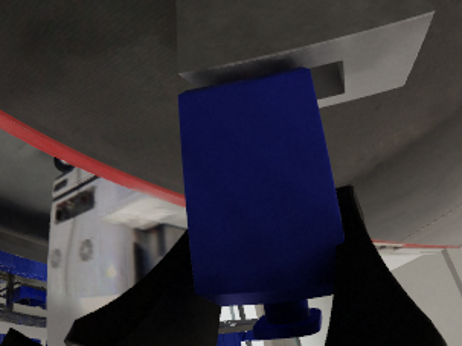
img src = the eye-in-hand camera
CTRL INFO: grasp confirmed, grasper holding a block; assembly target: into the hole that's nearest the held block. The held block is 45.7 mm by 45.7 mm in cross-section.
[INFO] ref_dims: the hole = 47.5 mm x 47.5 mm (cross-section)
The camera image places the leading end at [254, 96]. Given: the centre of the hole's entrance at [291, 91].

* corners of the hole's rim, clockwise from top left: [221, 86], [343, 59], [345, 93], [251, 113]
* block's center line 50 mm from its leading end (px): [274, 225]
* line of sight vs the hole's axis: 72.8 degrees
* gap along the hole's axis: 5 mm
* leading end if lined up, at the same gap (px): [293, 103]
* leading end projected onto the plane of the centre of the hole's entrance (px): [253, 83]
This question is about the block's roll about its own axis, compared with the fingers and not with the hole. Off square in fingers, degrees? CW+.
+10.0°
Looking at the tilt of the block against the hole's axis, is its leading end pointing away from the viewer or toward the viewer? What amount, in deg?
away, 0.9 degrees
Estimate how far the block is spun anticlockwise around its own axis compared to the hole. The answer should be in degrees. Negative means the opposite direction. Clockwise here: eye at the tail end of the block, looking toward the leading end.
-1.9
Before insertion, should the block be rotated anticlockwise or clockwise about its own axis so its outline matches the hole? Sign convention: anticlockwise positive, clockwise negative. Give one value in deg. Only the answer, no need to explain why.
1.9
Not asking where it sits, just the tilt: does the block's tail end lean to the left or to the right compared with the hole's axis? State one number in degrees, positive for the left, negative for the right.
-0.7
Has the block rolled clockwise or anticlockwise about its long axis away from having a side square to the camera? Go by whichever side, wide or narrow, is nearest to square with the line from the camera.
anticlockwise
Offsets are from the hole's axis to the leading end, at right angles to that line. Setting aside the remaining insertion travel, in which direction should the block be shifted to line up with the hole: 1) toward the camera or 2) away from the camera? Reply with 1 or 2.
2
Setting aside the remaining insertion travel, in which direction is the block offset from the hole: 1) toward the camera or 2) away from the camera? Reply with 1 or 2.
1
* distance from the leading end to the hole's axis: 23 mm
